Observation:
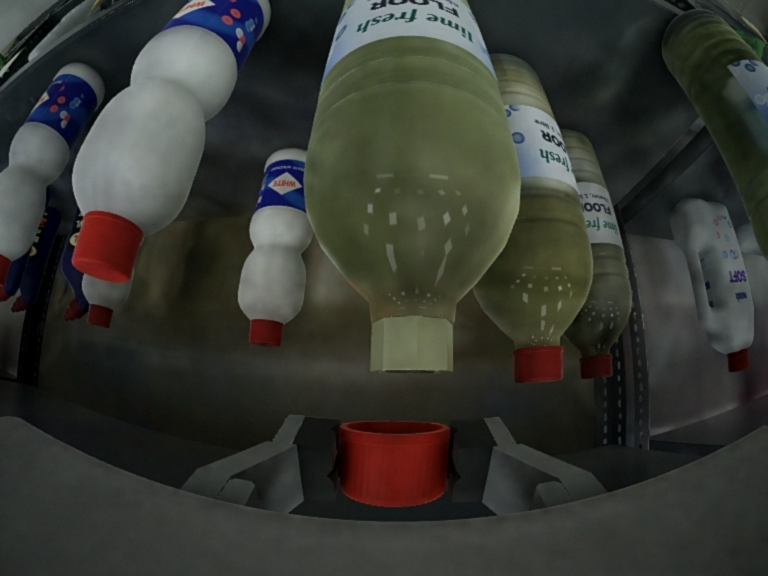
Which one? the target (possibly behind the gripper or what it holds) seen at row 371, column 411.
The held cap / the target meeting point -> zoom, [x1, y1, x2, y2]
[250, 290, 480, 520]
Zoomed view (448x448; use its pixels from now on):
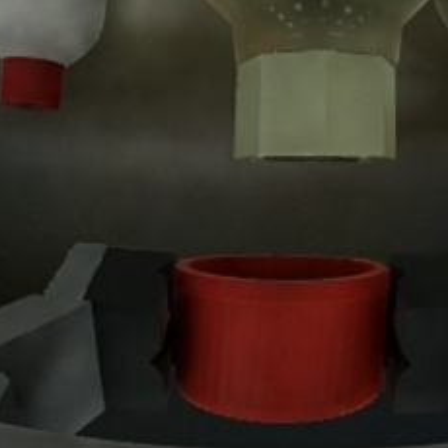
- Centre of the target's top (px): (314, 159)
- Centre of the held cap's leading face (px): (281, 266)
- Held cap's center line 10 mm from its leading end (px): (280, 333)
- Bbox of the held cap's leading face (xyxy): [170, 254, 391, 282]
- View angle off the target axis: 87 deg
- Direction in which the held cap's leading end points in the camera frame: [0.02, -0.96, 0.29]
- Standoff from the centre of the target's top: 16.0 mm
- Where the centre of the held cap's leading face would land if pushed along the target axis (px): (284, 155)

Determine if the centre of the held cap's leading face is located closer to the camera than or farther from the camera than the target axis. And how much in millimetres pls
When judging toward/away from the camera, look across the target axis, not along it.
Unclear from this view: somewhere between 27.0 mm closer and 5.0 mm closer. I'd look again from closer, or from another side.

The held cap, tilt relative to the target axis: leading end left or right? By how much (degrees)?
0 deg
